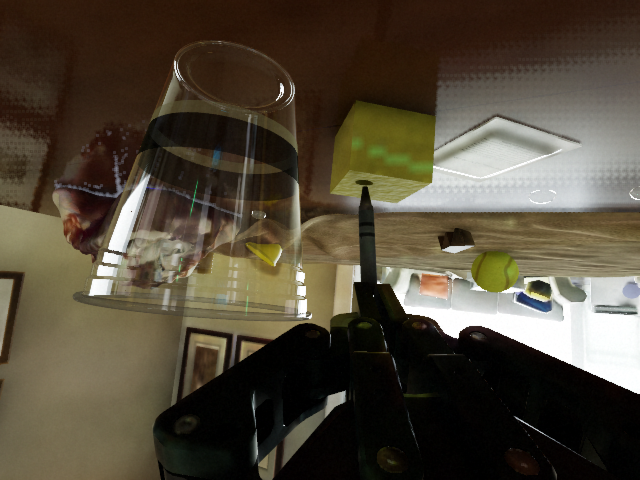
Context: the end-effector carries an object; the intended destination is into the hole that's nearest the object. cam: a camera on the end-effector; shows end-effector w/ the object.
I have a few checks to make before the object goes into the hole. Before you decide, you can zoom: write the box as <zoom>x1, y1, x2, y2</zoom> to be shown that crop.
<zoom>310, 150, 410, 250</zoom>
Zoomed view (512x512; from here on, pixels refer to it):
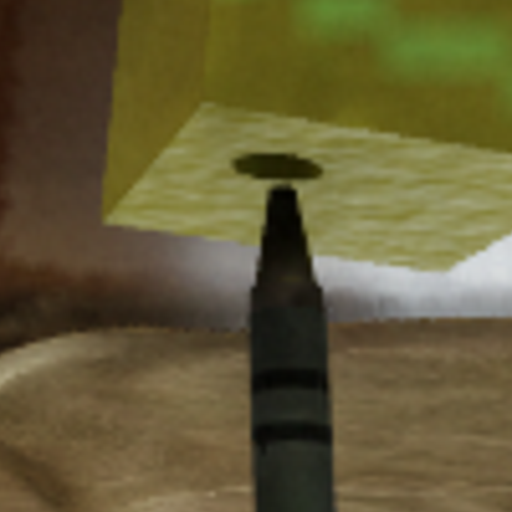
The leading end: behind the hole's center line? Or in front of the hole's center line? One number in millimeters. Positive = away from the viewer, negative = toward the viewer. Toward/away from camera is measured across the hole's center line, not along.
-1.7
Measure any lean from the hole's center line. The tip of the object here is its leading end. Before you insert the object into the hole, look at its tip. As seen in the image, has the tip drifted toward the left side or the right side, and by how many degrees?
The left side, 6 degrees
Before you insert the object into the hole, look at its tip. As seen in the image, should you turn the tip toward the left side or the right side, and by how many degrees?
The right side, 6 degrees
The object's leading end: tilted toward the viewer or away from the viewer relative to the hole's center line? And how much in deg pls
away, 8°
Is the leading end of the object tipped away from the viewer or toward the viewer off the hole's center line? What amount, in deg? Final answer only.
away, 8°
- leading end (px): (282,185)
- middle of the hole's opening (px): (277,168)
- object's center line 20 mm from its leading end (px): (289,363)
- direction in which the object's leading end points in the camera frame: [0.00, -0.95, 0.30]
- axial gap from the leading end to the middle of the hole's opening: 2.4 mm
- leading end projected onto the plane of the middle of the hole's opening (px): (283,163)
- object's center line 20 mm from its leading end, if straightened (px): (266,371)
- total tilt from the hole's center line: 10°
